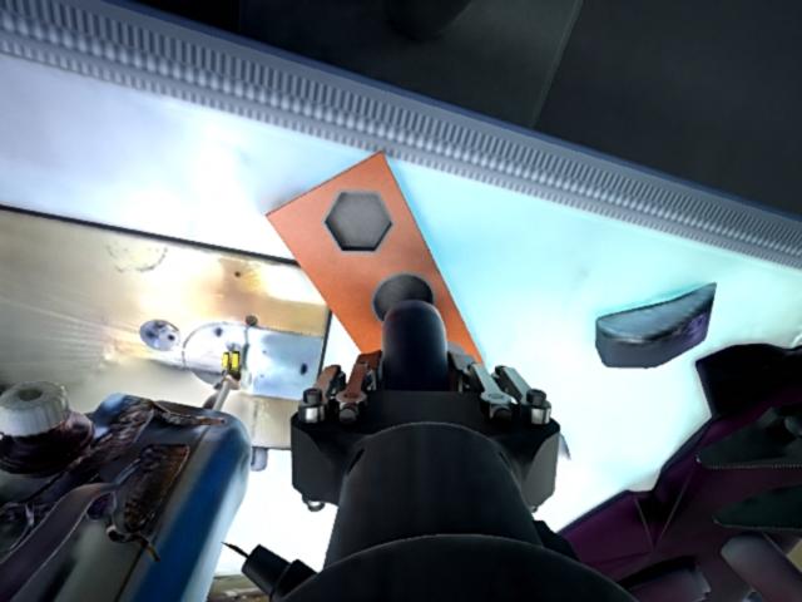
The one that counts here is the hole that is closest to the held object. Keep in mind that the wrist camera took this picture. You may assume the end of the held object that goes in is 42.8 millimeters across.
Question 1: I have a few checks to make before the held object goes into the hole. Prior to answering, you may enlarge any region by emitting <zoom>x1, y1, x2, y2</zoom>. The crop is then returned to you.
<zoom>300, 230, 500, 430</zoom>
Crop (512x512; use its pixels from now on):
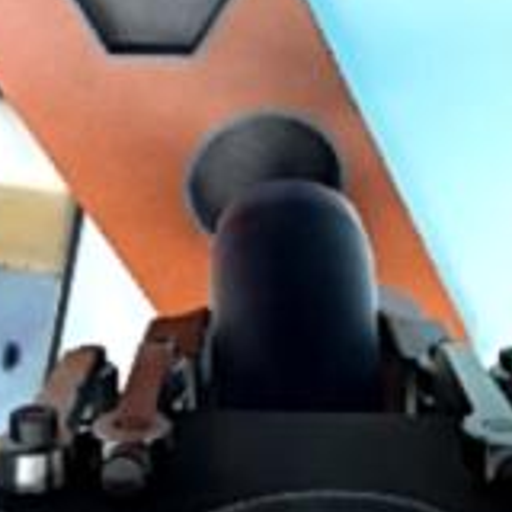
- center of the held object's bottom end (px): [289, 233]
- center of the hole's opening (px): [266, 185]
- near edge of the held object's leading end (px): [272, 178]
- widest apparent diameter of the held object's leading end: 143 px
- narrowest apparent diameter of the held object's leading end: 107 px
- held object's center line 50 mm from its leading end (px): [295, 372]
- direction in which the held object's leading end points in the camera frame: [0.00, -0.61, 0.79]
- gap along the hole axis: 1.13 cm
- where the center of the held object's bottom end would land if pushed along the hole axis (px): [283, 213]

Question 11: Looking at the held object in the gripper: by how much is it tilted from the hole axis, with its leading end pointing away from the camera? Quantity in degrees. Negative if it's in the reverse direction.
-9

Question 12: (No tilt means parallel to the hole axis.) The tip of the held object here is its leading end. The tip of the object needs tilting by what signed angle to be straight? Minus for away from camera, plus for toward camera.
-9°

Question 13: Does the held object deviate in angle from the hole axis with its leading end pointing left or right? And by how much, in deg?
right, 9 deg

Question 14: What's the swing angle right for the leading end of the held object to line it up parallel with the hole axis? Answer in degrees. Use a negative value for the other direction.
-9

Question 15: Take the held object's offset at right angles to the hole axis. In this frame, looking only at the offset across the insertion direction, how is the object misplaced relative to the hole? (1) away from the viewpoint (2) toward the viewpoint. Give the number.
1

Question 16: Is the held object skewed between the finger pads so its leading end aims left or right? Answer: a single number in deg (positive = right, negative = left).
0

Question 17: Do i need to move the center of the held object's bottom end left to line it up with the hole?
yes

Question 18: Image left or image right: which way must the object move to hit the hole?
Image left
